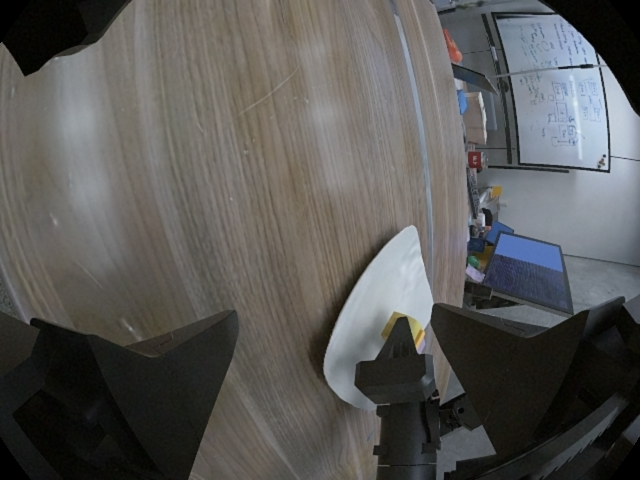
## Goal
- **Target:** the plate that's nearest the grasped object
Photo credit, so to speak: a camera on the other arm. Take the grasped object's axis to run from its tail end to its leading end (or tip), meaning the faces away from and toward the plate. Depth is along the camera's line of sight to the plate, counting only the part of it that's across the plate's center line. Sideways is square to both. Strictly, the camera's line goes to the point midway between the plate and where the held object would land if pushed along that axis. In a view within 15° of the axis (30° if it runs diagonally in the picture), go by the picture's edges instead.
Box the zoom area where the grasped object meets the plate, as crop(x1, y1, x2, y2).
crop(230, 200, 510, 480)
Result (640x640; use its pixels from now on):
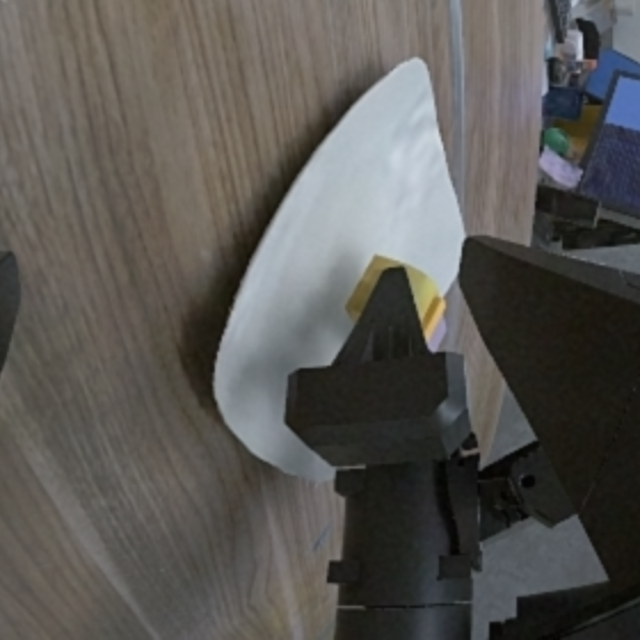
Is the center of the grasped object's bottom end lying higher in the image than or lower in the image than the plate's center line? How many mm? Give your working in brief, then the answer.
Leading end at (373, 308), plate at (365, 290)
Gap along the axis ≈ 10.4 mm
Pushed straight in, it lands at (357, 302)
Its miss has a component of 13.9 px down in the image
Scale that way ≈ 1.84 px/mm
Offset = 13.9 / 1.84 = 7.6 mm
Answer: lower, 7.6 mm
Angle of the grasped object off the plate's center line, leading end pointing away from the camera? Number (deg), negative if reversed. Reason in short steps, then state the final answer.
If it were straight, the grasped object would be seen about 66° from end-on
It's seen about 67° from end-on
Its tail end leans 67 - 66 = 1° away from the camera, so its leading end points toward the camera
Answer: -1
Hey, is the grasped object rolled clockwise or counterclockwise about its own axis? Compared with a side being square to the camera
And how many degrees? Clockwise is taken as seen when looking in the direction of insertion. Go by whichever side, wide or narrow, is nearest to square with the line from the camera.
clockwise, 20°
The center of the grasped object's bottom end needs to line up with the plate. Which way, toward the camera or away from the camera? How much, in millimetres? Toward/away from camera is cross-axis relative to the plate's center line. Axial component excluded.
Hard to tell from this view: somewhere between 7.0 mm toward and 6.0 mm away. A closer look or another angle would help.
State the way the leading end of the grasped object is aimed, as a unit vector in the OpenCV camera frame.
[-0.71, -0.12, 0.70]
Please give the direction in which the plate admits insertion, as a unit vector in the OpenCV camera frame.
[-0.70, -0.12, 0.71]
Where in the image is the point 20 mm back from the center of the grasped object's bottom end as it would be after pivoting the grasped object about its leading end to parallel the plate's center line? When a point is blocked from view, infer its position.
(406, 320)
